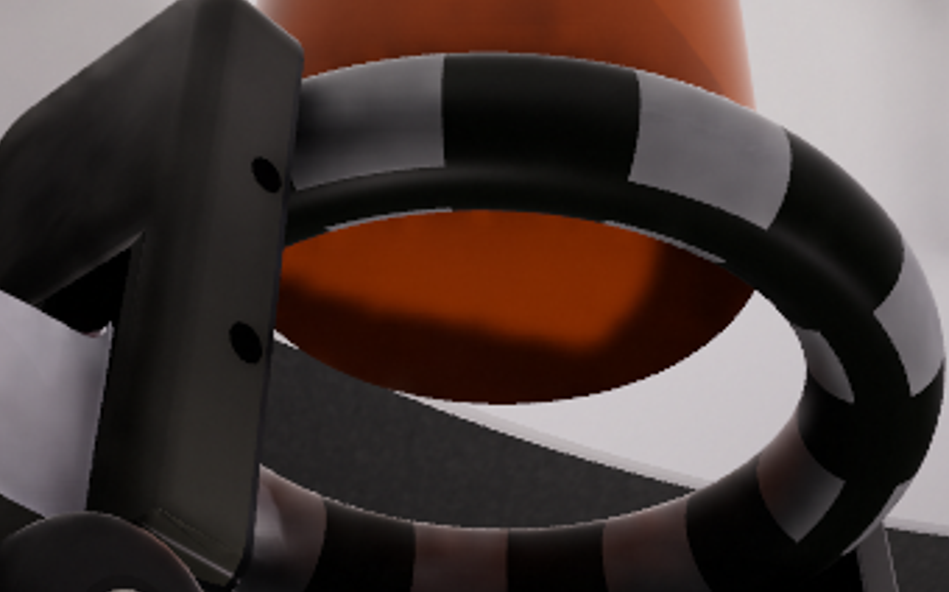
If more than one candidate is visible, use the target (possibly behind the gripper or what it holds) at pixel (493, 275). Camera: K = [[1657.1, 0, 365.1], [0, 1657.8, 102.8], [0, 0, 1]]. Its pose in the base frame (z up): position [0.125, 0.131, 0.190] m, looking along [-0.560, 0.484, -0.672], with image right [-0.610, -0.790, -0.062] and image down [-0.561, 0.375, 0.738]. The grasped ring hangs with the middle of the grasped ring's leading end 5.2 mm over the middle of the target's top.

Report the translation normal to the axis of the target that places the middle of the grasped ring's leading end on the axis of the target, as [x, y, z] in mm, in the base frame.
[0.5, -0.5, 0.0]
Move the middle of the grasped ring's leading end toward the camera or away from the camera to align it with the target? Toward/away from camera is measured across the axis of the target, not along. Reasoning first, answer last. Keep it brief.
Leading end at (489, 340), target at (493, 275)
Gap along the axis ≈ 5.2 mm
Pushed straight on, it lands at (490, 280)
Its miss has a component of 5.6 px away from the camera
Scale that way ≈ 8.21 px/mm
Offset = 5.6 / 8.21 = 0.7 mm
So: Toward
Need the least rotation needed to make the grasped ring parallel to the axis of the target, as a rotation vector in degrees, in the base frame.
[-2, -3, 0]
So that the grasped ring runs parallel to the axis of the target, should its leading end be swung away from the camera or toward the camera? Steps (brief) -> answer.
If it were straight, the grasped ring would be seen about 56° from end-on
It's seen about 52° from end-on
Its rear end leans 56 - 52 = 4° toward the camera, so its leading end points away from the camera
So: Toward
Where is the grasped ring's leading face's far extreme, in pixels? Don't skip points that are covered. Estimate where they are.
(487, 557)
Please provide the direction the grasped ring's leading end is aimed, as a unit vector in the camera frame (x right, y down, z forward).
[0.06, -0.69, 0.72]
